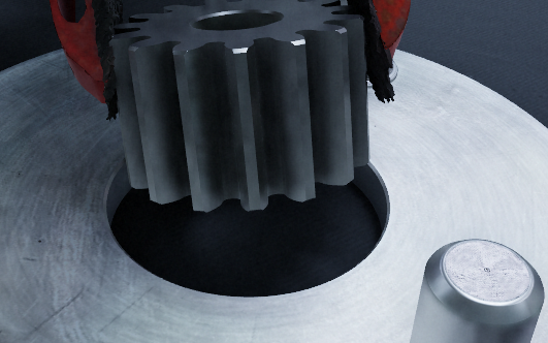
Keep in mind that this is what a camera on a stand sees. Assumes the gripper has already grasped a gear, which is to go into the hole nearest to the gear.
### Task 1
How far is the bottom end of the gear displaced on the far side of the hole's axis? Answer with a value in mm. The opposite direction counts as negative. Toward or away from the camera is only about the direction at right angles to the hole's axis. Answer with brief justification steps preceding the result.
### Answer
Leading end at (250, 160), hole at (249, 193)
Gap along the axis ≈ 7.7 mm
Pushed straight in, it lands at (249, 194)
Its miss has a component of 1.6 px to the near side
Scale that way ≈ 3.44 px/mm
Offset = 1.6 / 3.44 = 0.5 mm
Answer: -0.5

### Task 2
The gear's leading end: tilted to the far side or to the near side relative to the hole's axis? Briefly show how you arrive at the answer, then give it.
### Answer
If it were straight, the gear would be seen about 54° from end-on
It's seen about 68° from end-on
Its top leans 68 - 54 = 14° to the far side, so its leading end points to the near side
Answer: Near side

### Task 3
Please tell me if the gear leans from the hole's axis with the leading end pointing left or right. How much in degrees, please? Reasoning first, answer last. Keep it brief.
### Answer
Leading end at (250, 160)
20 mm back along its center line: (239, 50)
If it were straight, that would be at (253, 61)
The difference has a component of 14.4 px left
At about 6.09 px/mm, that's 14.4 / 6.09 = 2.4 mm
Its top leans asin(2.4 / 20) = 7° that way, so its leading end points right
Answer: Right, 7°
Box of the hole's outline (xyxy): [106, 116, 387, 294]
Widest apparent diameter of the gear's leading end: 240 px
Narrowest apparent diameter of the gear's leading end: 91 px
